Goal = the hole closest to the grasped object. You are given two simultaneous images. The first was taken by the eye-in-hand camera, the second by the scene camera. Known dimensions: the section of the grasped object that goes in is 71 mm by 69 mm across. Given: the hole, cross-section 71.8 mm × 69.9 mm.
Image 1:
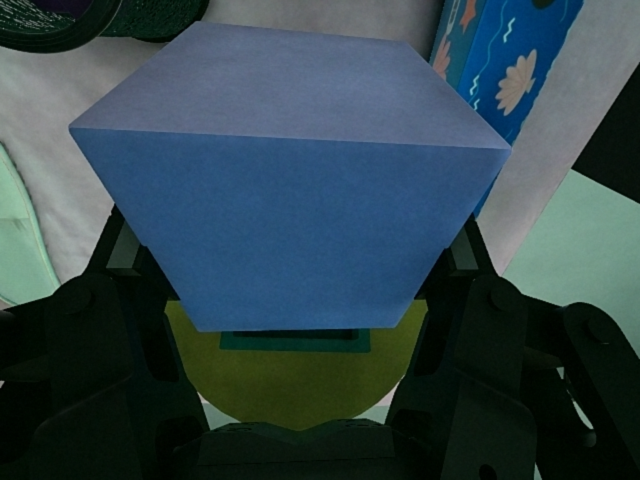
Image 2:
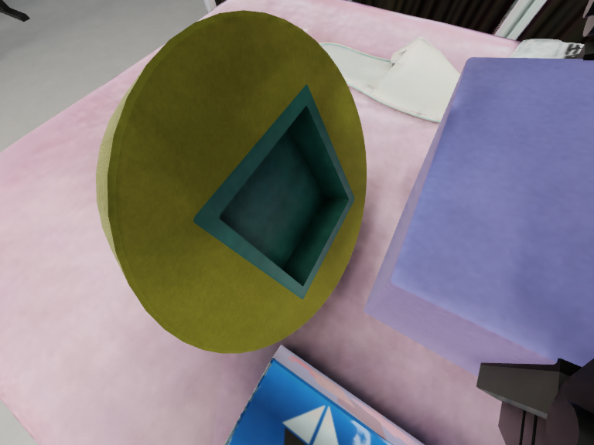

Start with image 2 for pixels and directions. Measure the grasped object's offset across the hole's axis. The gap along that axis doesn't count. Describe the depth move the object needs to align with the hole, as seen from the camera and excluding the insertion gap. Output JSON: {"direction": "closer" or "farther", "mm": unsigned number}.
{"direction": "farther", "mm": 3.6}
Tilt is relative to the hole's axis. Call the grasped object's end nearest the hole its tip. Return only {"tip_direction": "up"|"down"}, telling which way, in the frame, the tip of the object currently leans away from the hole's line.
{"tip_direction": "up"}
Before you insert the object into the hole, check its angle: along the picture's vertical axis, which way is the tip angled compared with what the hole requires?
Up
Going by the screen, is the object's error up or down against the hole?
The error is up on the screen.
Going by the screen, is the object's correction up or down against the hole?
The correction is down on the screen.
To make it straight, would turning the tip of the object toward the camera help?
No
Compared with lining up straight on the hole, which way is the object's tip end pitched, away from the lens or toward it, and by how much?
Toward the lens, 15°
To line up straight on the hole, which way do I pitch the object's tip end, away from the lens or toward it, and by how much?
Away from the lens, 15°
